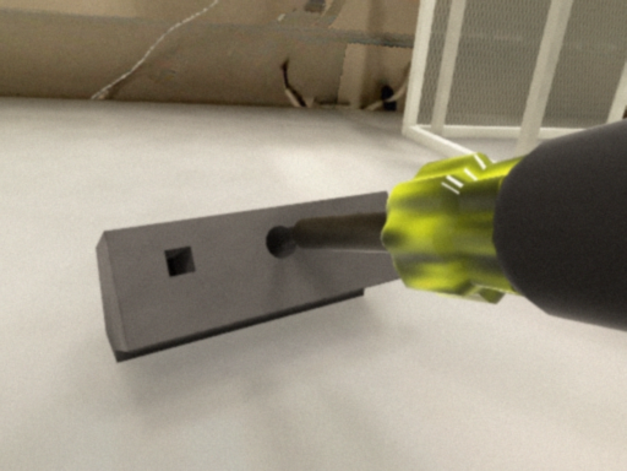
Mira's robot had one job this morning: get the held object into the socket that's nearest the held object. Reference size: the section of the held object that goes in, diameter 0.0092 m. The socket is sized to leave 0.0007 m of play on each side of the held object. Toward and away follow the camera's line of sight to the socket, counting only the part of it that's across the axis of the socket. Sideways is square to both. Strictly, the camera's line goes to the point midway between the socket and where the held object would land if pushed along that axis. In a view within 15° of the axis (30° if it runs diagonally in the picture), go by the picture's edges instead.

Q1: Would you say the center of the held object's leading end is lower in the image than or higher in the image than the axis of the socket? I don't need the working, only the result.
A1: Higher
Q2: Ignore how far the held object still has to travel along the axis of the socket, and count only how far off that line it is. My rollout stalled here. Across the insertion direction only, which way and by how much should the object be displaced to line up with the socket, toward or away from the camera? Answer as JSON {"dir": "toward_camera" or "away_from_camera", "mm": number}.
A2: {"dir": "toward_camera", "mm": 1.1}
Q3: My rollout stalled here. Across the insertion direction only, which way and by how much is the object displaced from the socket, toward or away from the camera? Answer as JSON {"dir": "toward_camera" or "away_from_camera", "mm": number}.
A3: {"dir": "away_from_camera", "mm": 1.1}
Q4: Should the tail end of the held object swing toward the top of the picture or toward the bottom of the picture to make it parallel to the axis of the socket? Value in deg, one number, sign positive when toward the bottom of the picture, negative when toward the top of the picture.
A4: -9.8
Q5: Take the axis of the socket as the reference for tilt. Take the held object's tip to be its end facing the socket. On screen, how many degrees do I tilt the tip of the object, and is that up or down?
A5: 9.8°, down
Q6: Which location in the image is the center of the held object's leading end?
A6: (283, 234)
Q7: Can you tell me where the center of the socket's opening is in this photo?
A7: (281, 242)
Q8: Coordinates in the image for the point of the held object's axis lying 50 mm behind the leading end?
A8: (384, 231)
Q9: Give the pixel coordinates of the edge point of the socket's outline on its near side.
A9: (267, 248)
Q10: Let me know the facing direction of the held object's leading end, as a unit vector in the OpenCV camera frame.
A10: [-0.50, 0.01, 0.87]
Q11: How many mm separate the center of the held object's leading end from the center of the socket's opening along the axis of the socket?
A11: 1.3 mm
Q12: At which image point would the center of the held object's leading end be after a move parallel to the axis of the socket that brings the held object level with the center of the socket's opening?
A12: (281, 235)
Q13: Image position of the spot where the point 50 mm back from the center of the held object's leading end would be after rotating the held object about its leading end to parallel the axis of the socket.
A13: (379, 191)
